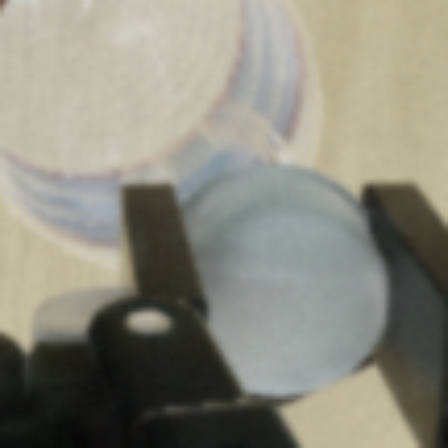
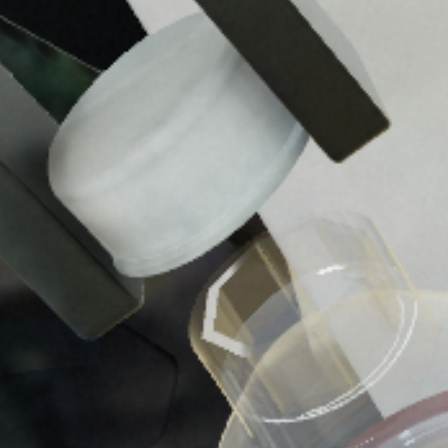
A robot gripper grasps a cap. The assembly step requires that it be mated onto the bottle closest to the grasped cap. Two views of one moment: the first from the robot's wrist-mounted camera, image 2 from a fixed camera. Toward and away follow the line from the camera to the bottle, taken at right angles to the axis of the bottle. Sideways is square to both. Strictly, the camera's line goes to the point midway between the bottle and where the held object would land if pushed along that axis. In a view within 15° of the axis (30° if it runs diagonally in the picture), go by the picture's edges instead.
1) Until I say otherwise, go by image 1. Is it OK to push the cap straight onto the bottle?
No. Swing the cap's rear end 8° right and 6° farther from the camera, pivoting on its leading end. Then push it straight on.
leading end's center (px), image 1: (267, 262)
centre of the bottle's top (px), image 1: (229, 208)
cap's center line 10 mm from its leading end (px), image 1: (281, 298)
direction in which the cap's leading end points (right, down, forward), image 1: [0.02, -0.30, 0.95]
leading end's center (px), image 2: (209, 171)
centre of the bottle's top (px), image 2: (284, 283)
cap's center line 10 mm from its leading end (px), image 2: (151, 108)
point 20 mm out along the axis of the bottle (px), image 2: (201, 150)
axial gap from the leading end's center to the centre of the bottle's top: 17.3 mm
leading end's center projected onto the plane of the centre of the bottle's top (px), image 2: (281, 286)
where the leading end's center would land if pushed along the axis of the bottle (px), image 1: (226, 209)
